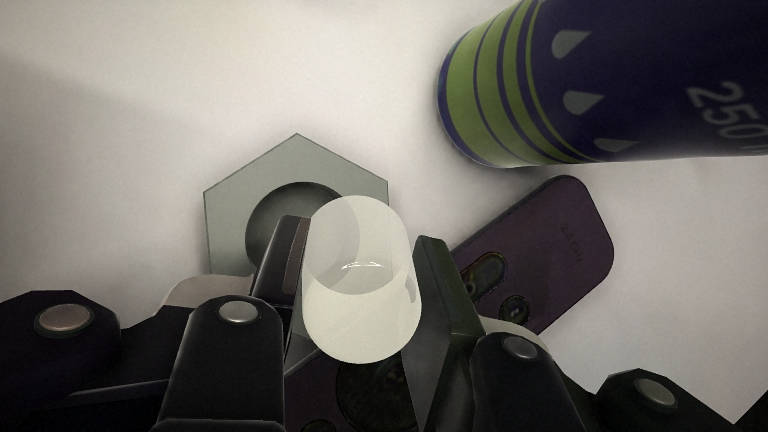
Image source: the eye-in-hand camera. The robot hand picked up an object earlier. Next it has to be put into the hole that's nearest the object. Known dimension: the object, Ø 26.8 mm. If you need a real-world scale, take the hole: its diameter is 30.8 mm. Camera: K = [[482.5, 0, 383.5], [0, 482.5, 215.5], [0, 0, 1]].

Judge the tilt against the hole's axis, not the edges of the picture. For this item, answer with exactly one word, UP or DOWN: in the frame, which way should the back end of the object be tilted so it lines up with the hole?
UP
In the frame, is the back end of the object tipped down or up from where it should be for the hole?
down
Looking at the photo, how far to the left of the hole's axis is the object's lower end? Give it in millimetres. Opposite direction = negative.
-10.9
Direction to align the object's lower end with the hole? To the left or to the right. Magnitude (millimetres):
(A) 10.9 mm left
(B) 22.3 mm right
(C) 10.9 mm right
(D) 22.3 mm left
A
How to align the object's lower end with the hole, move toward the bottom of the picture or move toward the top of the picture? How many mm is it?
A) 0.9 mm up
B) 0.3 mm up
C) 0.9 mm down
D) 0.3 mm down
A
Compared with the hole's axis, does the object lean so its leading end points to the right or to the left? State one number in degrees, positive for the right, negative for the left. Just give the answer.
12
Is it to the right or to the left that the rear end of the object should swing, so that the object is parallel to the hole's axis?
Right
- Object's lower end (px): [355, 246]
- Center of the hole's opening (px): [304, 239]
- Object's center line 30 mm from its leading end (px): [361, 299]
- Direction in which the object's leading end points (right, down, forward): [-0.10, -0.28, 0.95]
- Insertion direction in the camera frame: [-0.31, -0.07, 0.95]
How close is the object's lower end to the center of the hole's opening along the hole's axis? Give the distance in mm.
Unclear when looking along the axis: probably 1 to 15 mm. A side view would settle it.
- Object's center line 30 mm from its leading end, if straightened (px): [394, 266]
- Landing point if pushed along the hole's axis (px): [344, 241]
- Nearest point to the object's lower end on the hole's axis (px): [312, 244]
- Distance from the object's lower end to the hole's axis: 11.0 mm
